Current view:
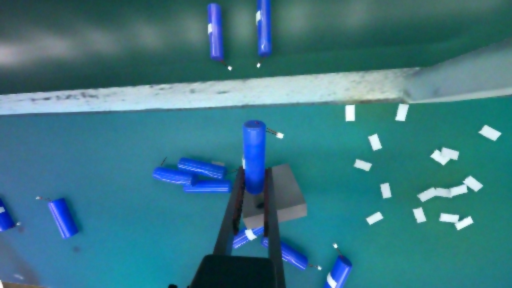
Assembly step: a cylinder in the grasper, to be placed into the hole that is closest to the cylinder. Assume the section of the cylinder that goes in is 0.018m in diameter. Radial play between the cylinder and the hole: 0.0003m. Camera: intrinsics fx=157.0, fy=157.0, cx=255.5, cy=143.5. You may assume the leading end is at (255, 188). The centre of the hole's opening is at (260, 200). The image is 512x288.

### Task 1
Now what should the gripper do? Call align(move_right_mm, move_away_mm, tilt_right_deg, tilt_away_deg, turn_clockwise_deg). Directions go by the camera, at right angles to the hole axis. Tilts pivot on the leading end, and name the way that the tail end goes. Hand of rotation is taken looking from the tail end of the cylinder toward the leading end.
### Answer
align(1.7, -2.2, -12, -3, 0)
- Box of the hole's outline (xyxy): [251, 192, 269, 208]
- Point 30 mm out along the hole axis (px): (254, 180)
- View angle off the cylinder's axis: 44°
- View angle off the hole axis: 36°
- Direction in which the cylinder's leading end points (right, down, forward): [0.01, 0.87, 0.50]
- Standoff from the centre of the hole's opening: 17.7 mm
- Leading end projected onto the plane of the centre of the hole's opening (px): (258, 199)
